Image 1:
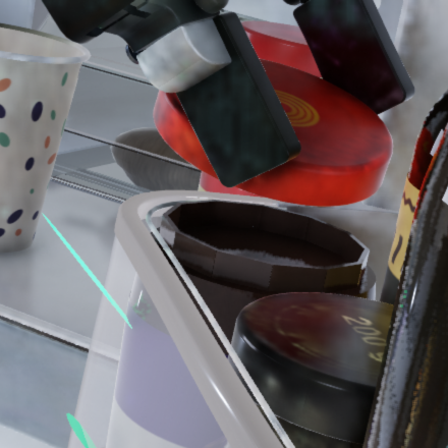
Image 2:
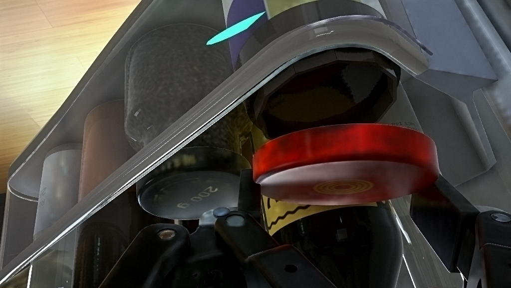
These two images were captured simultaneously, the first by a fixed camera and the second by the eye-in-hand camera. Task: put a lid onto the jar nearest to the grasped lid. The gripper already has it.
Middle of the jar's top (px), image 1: (267, 231)
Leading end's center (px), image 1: (269, 143)
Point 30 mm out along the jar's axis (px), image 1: (290, 125)
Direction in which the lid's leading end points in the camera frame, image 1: [-0.29, 0.81, 0.51]
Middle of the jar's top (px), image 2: (327, 110)
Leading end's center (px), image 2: (340, 157)
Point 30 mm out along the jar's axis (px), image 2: (348, 177)
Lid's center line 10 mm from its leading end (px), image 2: (342, 184)
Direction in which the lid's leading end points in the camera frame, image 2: [0.00, -0.94, 0.35]
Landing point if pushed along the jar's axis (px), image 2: (324, 105)
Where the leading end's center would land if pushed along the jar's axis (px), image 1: (251, 227)
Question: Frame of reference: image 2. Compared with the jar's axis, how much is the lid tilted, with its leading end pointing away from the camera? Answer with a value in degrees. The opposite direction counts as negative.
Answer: -7.5
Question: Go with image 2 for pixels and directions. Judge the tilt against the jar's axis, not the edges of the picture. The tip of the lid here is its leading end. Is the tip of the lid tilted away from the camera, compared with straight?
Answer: No
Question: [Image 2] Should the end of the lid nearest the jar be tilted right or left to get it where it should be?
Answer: left
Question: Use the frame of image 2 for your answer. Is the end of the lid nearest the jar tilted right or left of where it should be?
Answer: right
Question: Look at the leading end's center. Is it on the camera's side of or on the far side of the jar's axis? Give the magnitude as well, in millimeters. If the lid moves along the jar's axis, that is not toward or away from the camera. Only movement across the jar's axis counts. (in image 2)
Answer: 4.5 mm to the camera's side
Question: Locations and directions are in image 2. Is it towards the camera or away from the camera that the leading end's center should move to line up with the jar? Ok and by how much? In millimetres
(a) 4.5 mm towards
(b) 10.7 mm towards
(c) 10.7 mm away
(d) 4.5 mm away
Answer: d
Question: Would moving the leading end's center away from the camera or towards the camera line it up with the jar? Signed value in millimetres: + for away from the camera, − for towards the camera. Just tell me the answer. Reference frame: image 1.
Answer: -0.1
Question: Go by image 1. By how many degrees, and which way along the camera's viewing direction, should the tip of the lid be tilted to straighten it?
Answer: 12.8° toward the camera
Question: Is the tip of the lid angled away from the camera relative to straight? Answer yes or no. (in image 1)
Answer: yes
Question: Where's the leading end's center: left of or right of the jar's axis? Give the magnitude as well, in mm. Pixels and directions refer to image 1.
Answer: 4.5 mm left
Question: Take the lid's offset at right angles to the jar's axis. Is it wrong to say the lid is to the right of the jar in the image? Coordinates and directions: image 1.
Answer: Yes
